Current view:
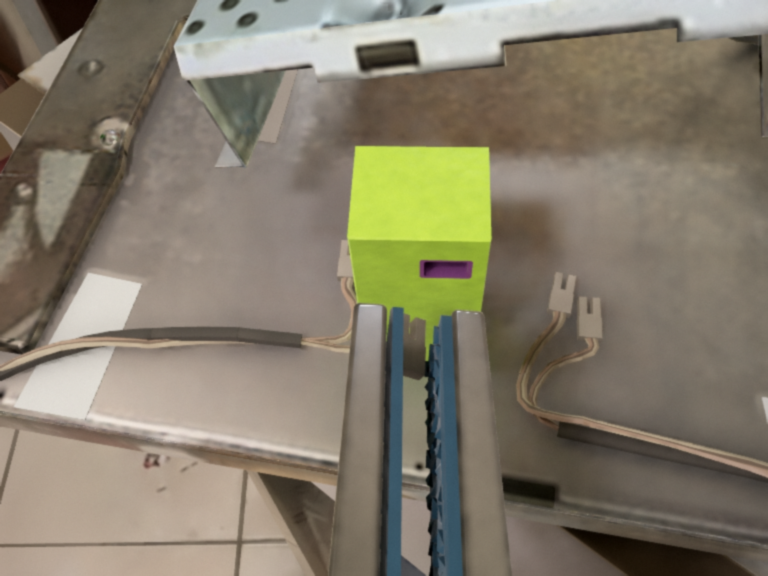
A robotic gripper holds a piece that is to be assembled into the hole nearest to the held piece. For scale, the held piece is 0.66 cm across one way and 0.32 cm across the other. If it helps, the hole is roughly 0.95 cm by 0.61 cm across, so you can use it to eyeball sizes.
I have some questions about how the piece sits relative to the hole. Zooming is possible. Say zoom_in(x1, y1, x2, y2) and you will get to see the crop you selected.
zoom_in(340, 240, 510, 410)
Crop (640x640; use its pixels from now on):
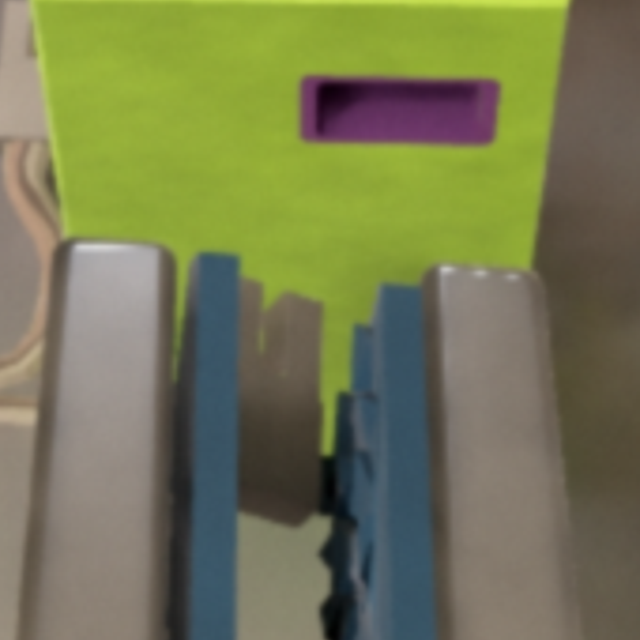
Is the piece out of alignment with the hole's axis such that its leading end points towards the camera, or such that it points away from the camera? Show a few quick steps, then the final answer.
If it were straight, the piece would be seen about 62° from end-on
It's seen about 57° from end-on
Its tail end leans 62 - 57 = 5° towards the camera, so its leading end points away from the camera
Answer: Away
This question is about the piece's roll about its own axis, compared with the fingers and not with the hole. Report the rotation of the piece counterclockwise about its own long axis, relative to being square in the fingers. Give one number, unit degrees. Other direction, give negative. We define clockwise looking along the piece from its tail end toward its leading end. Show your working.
Across its leading end, its midline runs from [214, 281] to [311, 313]
Square in the fingers, that would run from [208, 292] to [318, 302]
So it's rolled about 21° clockwise
Answer: -21
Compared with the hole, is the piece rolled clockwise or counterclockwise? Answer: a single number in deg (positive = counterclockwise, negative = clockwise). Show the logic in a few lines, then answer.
Across its leading end, its midline runs from [214, 281] to [311, 313]
Matched to the hole, that would run from [208, 296] to [318, 298]
So it's rolled about 29° clockwise
Answer: -29
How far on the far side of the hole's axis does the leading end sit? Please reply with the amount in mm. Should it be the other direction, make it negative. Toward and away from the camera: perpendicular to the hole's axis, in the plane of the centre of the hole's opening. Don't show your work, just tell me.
0.1
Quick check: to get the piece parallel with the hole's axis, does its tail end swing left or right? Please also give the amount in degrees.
0°
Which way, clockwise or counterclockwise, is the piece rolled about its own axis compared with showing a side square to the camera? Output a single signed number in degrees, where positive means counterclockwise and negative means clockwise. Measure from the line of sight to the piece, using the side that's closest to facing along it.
-27
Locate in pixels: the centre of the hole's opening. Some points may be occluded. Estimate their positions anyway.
[398, 111]
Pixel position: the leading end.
[263, 297]
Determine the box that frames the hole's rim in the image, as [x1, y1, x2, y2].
[316, 81, 483, 140]
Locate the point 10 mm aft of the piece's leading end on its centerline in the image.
[256, 452]
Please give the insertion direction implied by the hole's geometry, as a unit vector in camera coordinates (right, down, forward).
[0.05, -0.86, 0.51]
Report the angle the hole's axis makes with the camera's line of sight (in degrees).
58
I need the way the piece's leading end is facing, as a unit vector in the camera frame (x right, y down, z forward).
[0.06, -0.82, 0.58]
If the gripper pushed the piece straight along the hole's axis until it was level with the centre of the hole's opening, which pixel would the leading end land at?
[270, 109]
